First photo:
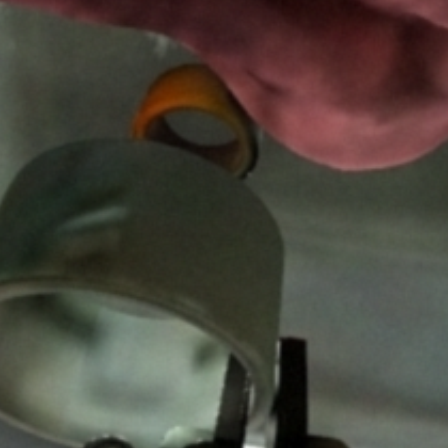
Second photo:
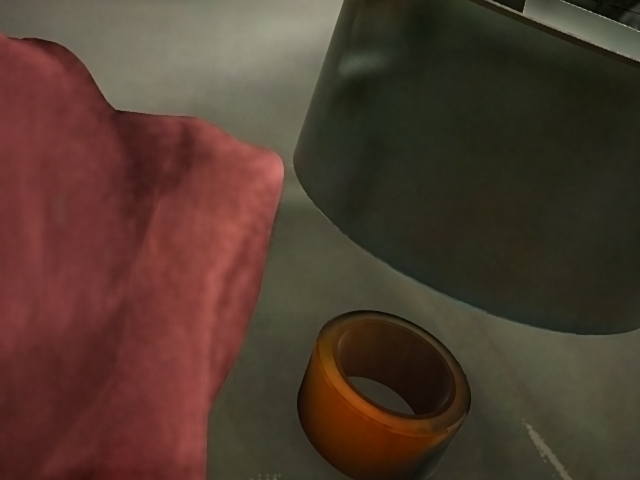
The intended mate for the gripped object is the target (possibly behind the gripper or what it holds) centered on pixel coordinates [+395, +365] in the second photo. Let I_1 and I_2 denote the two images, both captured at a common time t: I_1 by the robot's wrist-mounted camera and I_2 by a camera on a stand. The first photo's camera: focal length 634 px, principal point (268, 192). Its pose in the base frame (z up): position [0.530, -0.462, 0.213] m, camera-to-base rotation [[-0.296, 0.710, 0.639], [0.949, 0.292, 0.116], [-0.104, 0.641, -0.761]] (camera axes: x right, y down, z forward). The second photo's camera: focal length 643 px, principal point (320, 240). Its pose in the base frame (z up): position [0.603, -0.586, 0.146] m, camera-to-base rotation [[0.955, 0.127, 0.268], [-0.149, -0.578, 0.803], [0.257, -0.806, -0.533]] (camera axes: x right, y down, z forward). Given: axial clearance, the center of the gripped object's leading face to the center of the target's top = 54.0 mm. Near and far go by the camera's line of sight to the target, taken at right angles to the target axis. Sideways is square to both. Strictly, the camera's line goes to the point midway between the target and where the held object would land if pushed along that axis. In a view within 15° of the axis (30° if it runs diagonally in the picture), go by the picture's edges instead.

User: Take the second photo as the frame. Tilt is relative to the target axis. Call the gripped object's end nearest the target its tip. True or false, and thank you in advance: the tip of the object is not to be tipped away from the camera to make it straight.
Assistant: False

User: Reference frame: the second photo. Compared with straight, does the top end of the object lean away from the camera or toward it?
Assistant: away

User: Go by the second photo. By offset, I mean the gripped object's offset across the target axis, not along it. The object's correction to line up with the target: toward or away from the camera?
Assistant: Away

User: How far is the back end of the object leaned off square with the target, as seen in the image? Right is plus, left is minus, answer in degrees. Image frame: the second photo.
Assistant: 1.7°

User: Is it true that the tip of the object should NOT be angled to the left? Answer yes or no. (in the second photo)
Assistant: yes

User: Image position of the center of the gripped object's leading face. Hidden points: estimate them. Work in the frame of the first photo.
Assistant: (145, 247)

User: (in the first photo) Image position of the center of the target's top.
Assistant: (193, 147)

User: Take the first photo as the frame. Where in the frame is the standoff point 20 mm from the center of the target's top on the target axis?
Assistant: (182, 181)

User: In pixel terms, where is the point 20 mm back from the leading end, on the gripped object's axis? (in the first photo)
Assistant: (130, 301)

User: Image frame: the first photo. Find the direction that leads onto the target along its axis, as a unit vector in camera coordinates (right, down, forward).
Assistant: [0.10, -0.64, 0.76]

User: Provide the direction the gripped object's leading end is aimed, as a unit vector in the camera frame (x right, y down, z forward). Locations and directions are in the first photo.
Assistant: [0.08, -0.70, 0.71]

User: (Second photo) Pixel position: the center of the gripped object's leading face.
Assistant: (473, 213)

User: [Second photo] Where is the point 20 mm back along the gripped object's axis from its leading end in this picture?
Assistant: (513, 134)

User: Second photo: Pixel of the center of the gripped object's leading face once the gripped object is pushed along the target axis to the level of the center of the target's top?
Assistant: (397, 377)

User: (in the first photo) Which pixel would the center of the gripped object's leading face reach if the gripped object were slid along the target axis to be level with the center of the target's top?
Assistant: (182, 143)
